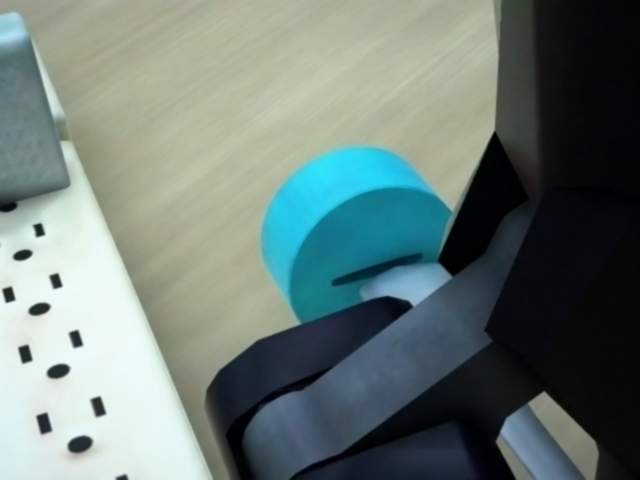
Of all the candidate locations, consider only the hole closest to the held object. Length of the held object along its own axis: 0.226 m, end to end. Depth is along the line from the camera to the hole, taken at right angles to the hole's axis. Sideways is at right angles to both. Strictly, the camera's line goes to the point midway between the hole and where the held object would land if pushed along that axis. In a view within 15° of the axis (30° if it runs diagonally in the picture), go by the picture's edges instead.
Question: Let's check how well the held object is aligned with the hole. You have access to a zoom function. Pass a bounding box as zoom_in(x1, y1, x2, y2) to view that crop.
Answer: zoom_in(310, 180, 610, 480)
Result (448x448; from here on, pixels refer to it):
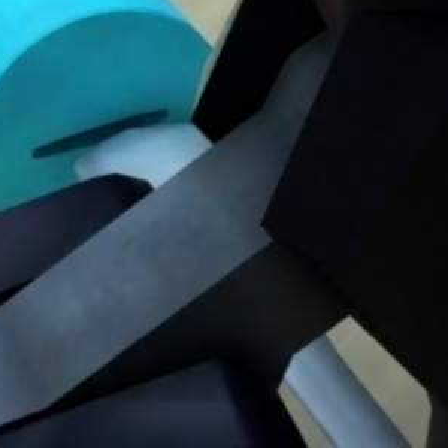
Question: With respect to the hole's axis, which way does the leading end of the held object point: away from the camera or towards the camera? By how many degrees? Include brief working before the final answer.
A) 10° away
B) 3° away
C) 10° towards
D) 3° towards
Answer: Leading end at (128, 133)
50 mm back along its center line: (250, 305)
If it were straight, that would be at (265, 312)
The difference has a component of 13.8 px towards the camera
At about 5.24 px/mm, that's 13.8 / 5.24 = 2.6 mm
Its tail end leans asin(2.6 / 50) = 3° that way, so its leading end points away from the camera
=> B
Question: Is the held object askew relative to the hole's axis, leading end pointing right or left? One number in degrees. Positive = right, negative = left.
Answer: 1
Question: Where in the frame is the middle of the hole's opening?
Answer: (101, 134)
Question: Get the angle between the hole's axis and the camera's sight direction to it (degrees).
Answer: 38
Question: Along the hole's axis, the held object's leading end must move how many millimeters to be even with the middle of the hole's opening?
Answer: 2.9 mm
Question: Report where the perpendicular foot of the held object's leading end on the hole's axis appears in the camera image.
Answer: (107, 143)
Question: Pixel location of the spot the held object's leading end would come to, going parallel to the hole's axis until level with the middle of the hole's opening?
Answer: (121, 124)
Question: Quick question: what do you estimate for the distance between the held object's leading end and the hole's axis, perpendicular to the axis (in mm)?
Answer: 3.6
